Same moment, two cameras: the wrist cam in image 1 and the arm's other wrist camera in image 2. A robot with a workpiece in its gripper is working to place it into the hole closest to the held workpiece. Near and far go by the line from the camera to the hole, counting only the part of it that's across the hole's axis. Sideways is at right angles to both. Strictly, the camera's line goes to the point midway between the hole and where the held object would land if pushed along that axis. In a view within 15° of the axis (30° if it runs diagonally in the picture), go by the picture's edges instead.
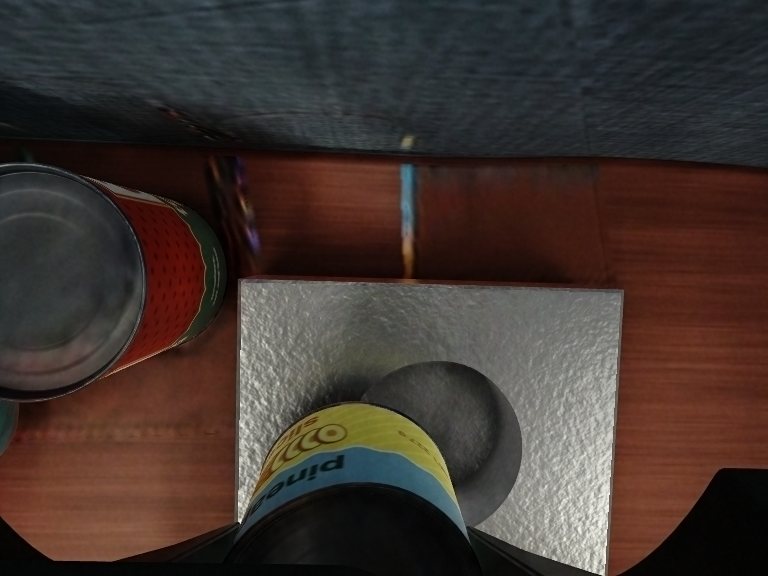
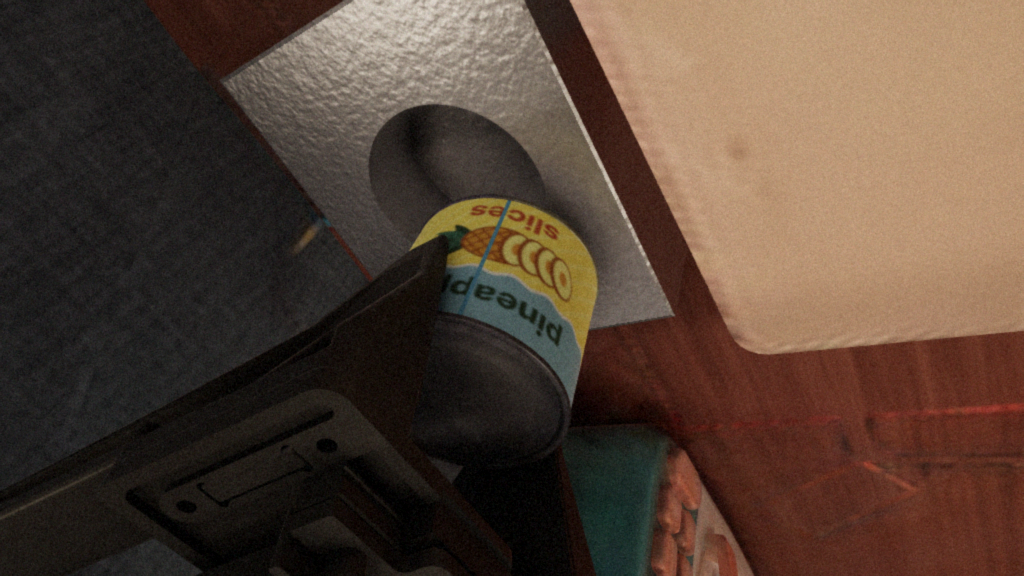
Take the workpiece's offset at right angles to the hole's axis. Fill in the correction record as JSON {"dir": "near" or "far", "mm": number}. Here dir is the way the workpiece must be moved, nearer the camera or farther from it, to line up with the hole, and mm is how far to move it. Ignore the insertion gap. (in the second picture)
{"dir": "near", "mm": 7.6}

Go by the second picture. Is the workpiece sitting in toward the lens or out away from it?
out

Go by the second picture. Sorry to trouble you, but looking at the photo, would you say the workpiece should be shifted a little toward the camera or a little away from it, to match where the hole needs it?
toward

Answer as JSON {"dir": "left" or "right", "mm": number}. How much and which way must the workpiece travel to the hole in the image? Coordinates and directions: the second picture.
{"dir": "left", "mm": 28.5}

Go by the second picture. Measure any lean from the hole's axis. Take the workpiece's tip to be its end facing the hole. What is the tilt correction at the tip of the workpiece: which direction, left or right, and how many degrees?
Right, 3°

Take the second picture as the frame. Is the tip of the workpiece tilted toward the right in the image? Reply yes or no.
no

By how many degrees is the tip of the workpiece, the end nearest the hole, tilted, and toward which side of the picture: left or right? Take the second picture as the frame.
3° to the left

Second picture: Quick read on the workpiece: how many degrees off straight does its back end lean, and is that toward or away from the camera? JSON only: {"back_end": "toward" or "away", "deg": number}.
{"back_end": "toward", "deg": 3}

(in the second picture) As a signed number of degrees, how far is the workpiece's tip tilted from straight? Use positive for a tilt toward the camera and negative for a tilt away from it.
-3°
